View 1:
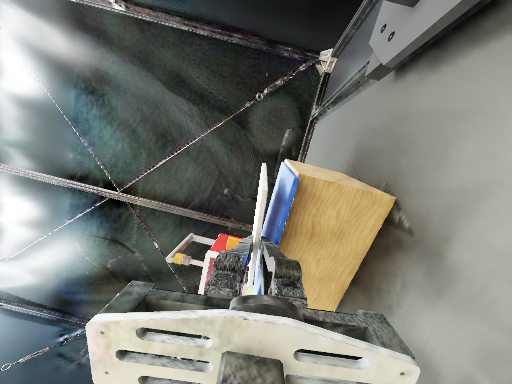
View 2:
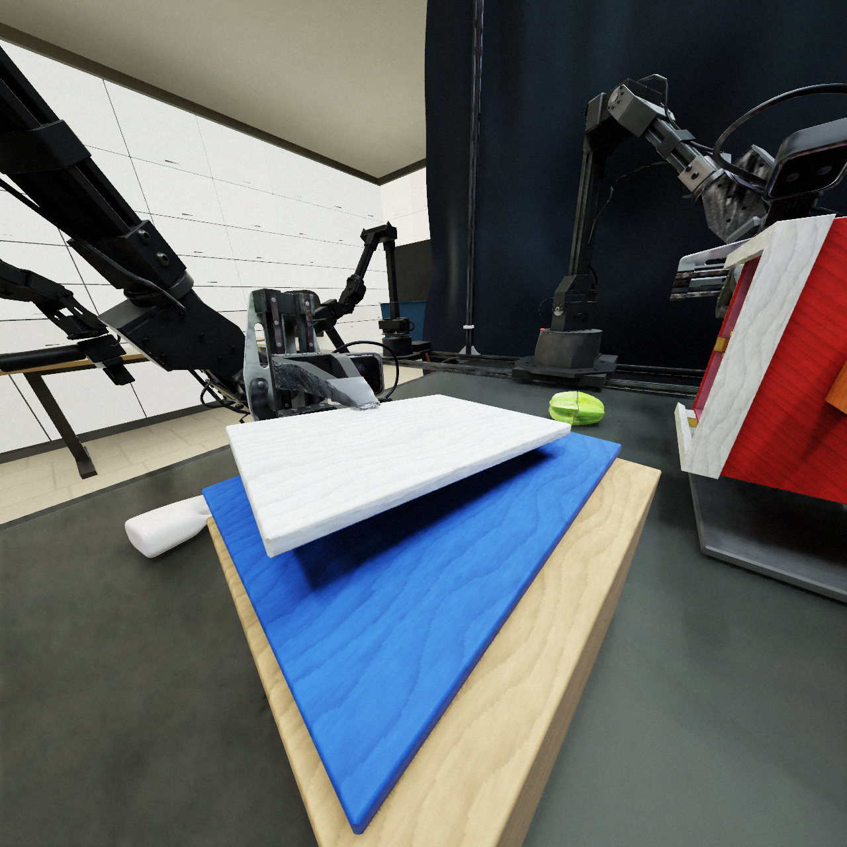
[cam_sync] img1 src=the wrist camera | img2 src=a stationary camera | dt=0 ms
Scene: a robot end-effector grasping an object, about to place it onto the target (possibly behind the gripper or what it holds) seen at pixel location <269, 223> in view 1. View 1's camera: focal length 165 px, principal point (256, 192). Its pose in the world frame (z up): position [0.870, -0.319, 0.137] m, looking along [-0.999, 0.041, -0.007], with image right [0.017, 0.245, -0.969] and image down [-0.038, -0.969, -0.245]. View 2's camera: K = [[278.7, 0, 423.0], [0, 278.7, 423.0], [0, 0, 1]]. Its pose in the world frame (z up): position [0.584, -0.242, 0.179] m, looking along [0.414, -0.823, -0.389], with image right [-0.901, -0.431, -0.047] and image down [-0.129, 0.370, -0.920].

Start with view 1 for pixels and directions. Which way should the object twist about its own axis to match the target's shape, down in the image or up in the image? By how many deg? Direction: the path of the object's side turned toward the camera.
Up, 7 degrees
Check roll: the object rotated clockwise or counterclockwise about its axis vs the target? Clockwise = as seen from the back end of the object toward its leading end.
Clockwise
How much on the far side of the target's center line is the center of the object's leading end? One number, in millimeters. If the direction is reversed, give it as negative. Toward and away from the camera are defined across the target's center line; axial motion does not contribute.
-11.5
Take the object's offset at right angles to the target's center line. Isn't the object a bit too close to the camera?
Yes
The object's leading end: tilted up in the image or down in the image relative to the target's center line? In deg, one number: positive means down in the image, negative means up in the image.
-7
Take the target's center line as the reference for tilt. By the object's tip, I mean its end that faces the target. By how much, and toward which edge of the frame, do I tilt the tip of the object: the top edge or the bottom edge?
7° toward the bottom edge
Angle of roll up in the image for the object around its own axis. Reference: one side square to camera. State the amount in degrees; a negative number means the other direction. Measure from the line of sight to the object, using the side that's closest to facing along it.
-33
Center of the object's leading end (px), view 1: (259, 220)
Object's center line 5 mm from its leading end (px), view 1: (256, 220)
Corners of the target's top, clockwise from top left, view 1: (281, 161), (294, 176), (251, 311), (257, 245)
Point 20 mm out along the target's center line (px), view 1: (255, 220)
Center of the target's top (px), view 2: (426, 464)
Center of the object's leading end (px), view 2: (402, 436)
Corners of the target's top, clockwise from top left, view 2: (199, 488), (440, 398), (623, 443), (351, 836)
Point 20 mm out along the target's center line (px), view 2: (425, 427)
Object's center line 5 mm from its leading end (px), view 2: (402, 426)
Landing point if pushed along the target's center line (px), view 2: (404, 462)
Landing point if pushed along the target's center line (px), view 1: (270, 223)
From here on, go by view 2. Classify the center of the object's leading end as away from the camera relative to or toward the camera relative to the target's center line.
Away
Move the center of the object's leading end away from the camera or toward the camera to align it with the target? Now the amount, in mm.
Toward, 3.3 mm
